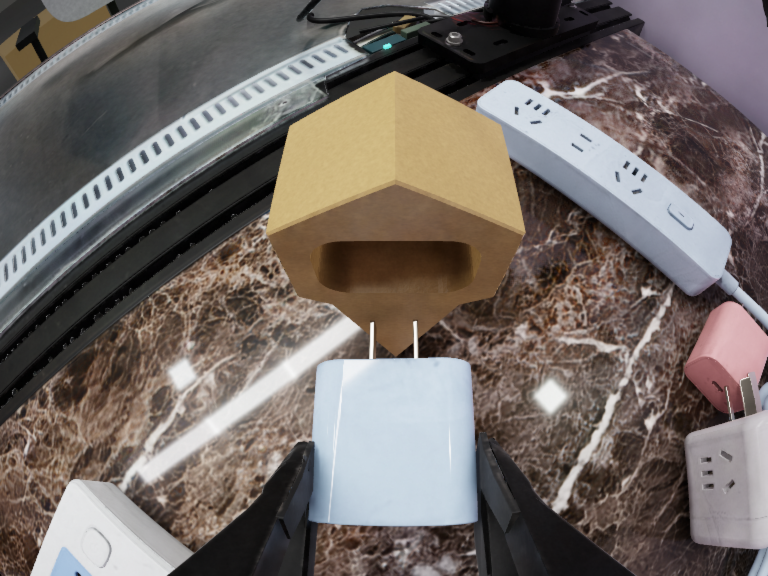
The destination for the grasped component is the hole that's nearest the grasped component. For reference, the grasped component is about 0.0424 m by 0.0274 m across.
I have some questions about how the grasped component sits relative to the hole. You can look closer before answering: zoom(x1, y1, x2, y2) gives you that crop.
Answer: zoom(170, 140, 600, 570)
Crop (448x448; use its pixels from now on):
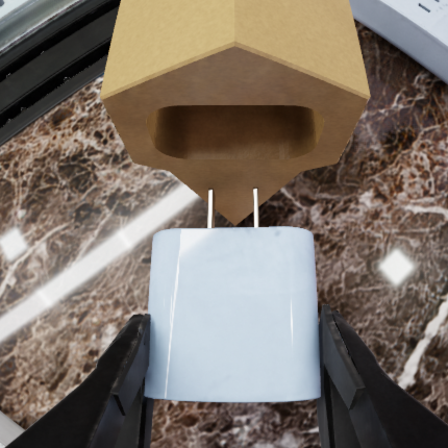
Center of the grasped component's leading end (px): (233, 190)
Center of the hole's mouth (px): (235, 135)
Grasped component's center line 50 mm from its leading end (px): (232, 369)
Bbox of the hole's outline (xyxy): [146, 105, 324, 159]
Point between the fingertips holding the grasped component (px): (232, 329)
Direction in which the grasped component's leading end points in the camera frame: [0.01, -0.87, 0.49]
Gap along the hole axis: 7.0 mm
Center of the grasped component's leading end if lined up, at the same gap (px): (235, 160)
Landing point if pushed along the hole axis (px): (233, 168)
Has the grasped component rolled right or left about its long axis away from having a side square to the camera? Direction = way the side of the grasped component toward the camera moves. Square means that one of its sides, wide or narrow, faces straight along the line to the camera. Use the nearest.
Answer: Left
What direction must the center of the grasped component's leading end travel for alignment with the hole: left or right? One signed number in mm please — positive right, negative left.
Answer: 0.4
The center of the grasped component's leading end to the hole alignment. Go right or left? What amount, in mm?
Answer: Right, 0.4 mm
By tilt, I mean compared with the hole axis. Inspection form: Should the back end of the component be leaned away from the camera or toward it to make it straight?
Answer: The back end should be leaned 4° away from the camera.
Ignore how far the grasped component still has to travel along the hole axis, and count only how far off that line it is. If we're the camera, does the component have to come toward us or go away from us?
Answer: toward us
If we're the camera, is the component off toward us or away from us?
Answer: away from us
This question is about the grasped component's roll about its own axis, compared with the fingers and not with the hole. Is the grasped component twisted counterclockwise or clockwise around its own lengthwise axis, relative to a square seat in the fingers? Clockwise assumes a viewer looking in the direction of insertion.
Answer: Counterclockwise
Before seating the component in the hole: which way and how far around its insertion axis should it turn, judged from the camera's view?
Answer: clockwise 3°
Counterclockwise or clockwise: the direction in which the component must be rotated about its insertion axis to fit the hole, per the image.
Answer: clockwise
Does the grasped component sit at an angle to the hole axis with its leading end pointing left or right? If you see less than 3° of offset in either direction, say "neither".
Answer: neither
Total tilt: 4°
